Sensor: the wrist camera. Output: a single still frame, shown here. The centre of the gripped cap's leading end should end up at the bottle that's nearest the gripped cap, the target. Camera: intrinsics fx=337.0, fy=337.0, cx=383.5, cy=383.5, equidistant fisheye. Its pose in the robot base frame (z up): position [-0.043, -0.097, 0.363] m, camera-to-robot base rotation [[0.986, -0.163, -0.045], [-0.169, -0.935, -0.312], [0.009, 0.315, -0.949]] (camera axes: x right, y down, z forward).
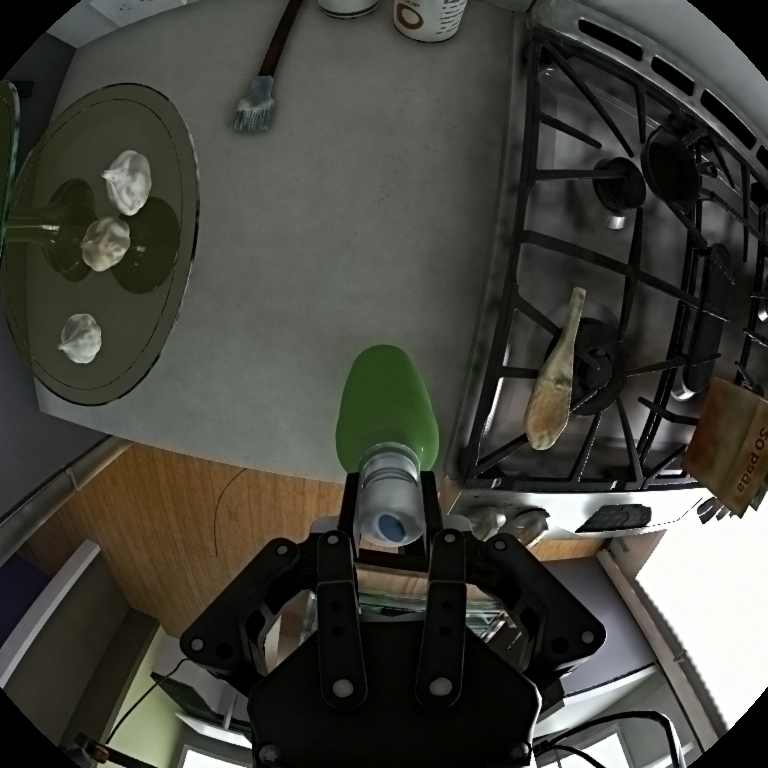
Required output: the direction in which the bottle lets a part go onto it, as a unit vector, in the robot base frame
[0.00, 0.00, -1.00]

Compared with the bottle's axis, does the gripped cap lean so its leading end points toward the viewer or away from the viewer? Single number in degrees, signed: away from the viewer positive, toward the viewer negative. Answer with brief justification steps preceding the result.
Leading end at [391, 501]
10 mm back along its center line: [391, 517]
If it were straight, that would be at [392, 514]
The difference has a component of 2.4 px away from the viewer
At about 1.65 px/mm, that's 2.4 / 1.65 = 1.5 mm
Its rear end leans asin(1.5 / 10) = 9° that way, so its leading end points toward the viewer
So: -9

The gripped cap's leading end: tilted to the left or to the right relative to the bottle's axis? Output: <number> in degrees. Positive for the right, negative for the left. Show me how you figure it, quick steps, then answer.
Leading end at [391, 501]
10 mm back along its center line: [391, 517]
If it were straight, that would be at [392, 514]
The difference has a component of 0.6 px to the left
At about 2.24 px/mm, that's 0.6 / 2.24 = 0.3 mm
Its rear end leans asin(0.3 / 10) = 2° that way, so its leading end points to the right
So: 2

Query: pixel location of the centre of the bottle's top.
[390, 497]

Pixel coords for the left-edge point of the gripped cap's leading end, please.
[359, 501]

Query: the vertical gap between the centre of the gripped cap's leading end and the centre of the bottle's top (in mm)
3.8 mm

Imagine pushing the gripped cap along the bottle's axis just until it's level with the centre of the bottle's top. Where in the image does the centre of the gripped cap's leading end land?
[391, 496]

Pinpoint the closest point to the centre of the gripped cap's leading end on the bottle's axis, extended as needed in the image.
[390, 502]
